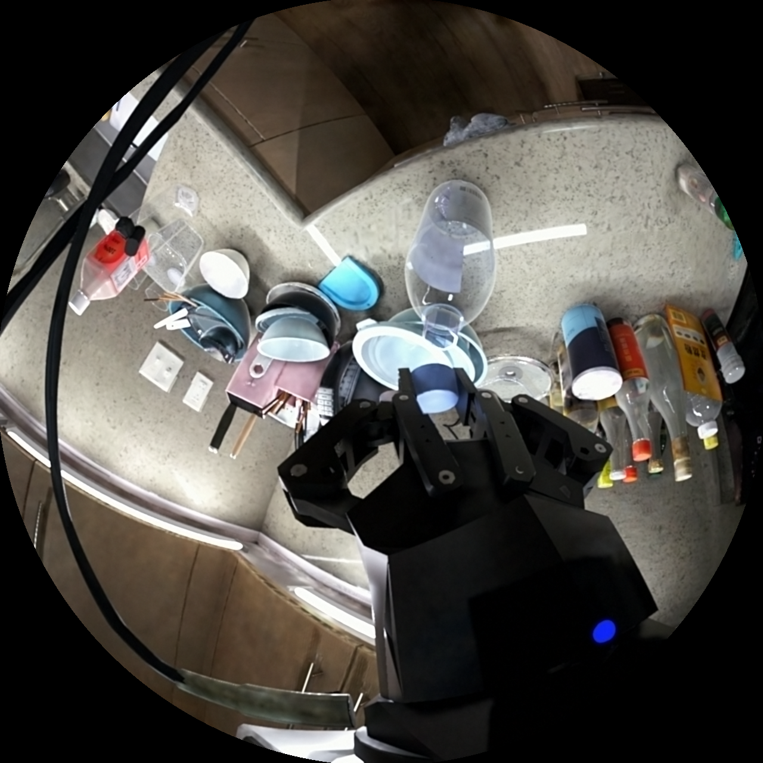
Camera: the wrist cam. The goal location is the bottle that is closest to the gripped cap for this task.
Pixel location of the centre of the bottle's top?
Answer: (439, 338)
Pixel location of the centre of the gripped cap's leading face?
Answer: (431, 377)
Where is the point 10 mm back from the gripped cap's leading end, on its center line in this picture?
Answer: (433, 390)
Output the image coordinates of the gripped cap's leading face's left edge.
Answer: (408, 377)
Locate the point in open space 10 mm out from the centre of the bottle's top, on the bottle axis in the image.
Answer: (437, 350)
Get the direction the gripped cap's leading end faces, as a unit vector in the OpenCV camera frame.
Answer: [0.00, -0.83, 0.56]
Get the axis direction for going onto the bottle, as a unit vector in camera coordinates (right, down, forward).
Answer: [0.26, -0.84, 0.48]
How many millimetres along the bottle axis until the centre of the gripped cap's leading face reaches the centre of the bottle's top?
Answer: 25.8 mm
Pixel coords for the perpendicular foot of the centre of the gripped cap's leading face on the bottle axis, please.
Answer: (433, 370)
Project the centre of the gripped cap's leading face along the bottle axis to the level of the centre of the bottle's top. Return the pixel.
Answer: (437, 346)
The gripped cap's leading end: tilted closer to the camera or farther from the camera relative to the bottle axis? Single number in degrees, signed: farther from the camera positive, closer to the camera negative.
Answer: 3
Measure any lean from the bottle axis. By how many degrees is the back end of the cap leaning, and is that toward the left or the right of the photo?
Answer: 16°, toward the right.
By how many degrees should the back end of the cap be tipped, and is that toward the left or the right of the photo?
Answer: 16°, toward the left.
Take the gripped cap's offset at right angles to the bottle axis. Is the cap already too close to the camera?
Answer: No
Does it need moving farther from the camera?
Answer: No.
